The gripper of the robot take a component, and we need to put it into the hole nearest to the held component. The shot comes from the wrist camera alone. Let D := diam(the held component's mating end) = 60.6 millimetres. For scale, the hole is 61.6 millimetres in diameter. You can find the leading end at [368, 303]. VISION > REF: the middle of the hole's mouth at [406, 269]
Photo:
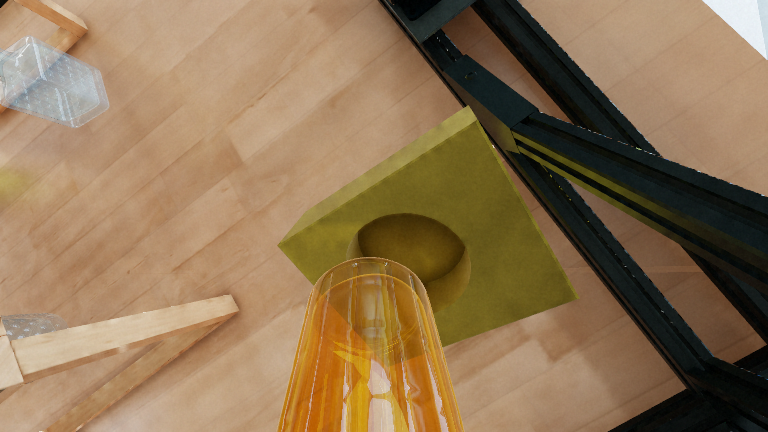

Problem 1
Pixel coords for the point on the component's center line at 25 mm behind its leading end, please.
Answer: [369, 342]

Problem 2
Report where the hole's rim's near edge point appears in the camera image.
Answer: [419, 214]

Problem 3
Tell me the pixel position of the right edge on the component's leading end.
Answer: [424, 308]

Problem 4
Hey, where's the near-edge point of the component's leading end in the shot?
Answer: [377, 255]

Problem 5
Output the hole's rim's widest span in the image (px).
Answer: 126

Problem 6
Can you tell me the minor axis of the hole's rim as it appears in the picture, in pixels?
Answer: 102

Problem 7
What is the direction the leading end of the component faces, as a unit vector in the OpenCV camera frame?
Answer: [-0.06, -0.44, 0.90]

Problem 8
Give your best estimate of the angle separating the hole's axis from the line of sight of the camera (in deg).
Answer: 36

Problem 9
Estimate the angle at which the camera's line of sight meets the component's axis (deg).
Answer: 41

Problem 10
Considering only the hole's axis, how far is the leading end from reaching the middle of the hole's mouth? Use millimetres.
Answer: 6.3 mm

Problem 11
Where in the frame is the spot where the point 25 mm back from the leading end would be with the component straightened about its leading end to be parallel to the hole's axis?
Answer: [358, 342]

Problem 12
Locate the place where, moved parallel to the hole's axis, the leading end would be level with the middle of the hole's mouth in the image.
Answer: [371, 295]

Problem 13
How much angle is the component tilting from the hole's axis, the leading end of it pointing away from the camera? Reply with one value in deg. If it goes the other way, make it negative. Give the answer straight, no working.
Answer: 3

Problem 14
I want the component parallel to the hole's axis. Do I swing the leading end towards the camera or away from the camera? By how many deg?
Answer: 3° towards

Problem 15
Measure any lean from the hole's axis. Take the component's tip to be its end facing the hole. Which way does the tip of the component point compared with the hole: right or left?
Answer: Left

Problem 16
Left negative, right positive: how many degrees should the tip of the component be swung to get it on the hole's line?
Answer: 11°

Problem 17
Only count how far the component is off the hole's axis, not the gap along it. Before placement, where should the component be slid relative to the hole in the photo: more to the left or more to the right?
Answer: It should be slid more to the right.

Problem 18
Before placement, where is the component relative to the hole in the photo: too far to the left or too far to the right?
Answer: It's too far to the left.

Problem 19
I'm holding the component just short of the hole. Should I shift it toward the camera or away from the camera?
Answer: I should shift it toward the camera.

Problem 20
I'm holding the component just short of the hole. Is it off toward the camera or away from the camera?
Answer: It's off away from the camera.

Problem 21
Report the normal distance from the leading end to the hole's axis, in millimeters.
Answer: 26.3

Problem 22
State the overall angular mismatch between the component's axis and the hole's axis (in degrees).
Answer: 12
